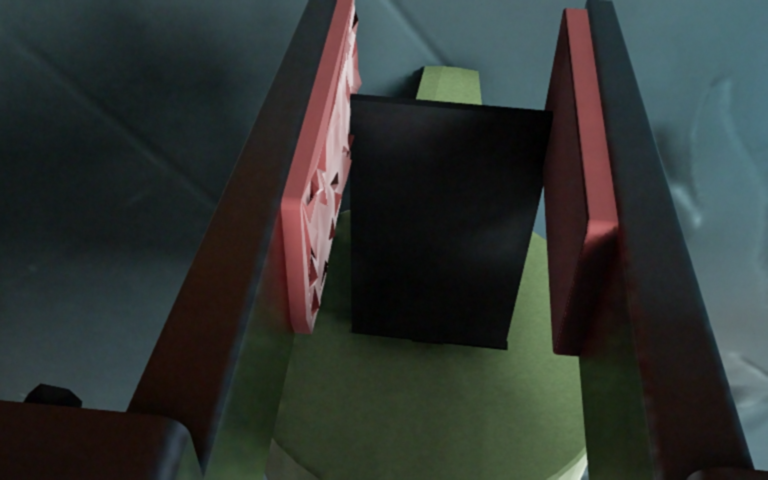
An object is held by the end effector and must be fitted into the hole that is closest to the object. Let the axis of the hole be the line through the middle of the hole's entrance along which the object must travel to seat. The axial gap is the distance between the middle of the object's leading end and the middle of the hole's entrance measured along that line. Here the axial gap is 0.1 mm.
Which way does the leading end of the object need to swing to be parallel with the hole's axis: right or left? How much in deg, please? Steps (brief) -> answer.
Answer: Leading end at x=427, y=339
50 mm back along its center line: x=449, y=140
If it were straight, that would be at x=454, y=136
The difference has a component of 4.1 px left
At about 6.91 px/mm, that's 4.1 / 6.91 = 0.6 mm
Its back end leans asin(0.6 / 50) = 1° that way, so its leading end points right
Answer: 1° left
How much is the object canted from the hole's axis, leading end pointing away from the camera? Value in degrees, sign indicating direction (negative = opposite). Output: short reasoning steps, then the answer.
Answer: If it were straight, the object would be seen about 36° from end-on
It's seen about 35° from end-on
Its back end leans 36 - 35 = 1° toward the camera, so its leading end points away from the camera
Answer: +1
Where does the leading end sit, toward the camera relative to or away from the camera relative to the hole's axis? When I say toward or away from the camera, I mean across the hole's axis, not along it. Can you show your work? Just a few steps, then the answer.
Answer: Leading end at x=427, y=339, hole at x=428, y=329
Gap along the axis ≈ 0.1 mm
Pushed straight in, it lands at x=427, y=339
Its miss has a component of 10.1 px toward the camera
Scale that way ≈ 4.21 px/mm
Offset = 10.1 / 4.21 = 2.4 mm
Answer: toward
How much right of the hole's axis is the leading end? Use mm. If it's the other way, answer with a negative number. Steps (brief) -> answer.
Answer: Leading end at x=427, y=339, hole at x=428, y=329
Gap along the axis ≈ 0.1 mm
Pushed straight in, it lands at x=427, y=339
Its miss has a component of 0.0 px left
Scale that way ≈ 5.23 px/mm
Offset = 0.0 / 5.23 = 0.0 mm
Answer: 0.0
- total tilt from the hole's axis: 1°
